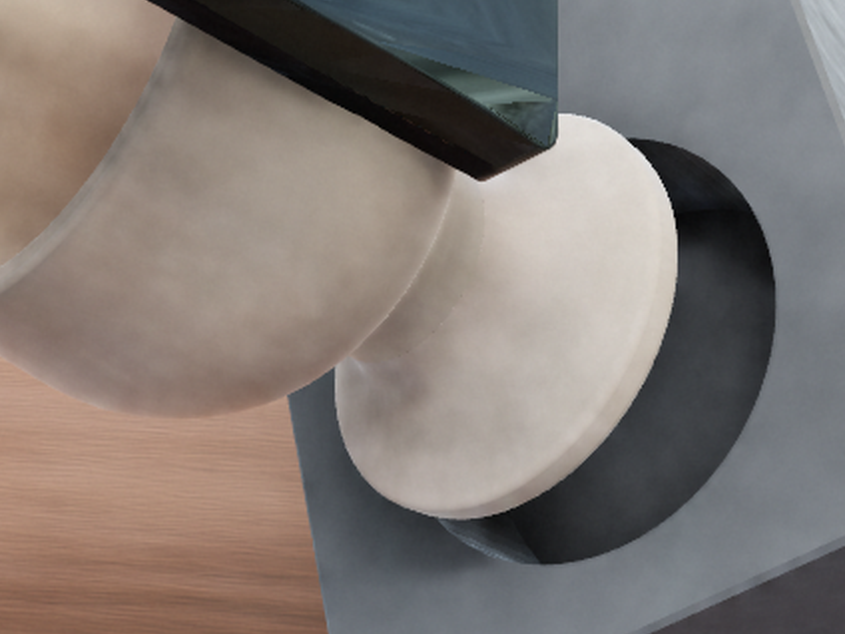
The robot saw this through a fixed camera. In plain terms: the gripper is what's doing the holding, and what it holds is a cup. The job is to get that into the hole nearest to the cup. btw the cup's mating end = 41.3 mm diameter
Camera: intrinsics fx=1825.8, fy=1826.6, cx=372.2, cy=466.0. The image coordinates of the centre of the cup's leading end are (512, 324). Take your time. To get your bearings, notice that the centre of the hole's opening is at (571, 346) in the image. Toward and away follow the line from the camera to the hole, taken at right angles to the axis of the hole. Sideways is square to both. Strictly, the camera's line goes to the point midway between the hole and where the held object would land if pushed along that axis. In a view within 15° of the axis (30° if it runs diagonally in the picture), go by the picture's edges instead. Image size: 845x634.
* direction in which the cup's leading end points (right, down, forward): [0.71, 0.33, 0.62]
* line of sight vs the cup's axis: 50°
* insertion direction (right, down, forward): [0.63, 0.27, 0.73]
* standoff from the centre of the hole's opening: 7 mm
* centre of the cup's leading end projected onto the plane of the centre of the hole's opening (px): (550, 346)
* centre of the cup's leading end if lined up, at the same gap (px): (532, 324)
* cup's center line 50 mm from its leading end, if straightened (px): (142, 110)
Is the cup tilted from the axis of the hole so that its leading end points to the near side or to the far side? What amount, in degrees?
near side, 8°
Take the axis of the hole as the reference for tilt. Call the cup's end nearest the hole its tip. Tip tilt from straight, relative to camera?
8° toward the camera.
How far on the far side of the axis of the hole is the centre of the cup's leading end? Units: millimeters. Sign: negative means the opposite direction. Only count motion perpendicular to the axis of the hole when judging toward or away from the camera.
2
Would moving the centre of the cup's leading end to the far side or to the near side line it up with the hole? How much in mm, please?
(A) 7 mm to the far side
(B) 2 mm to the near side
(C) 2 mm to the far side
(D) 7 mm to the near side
B
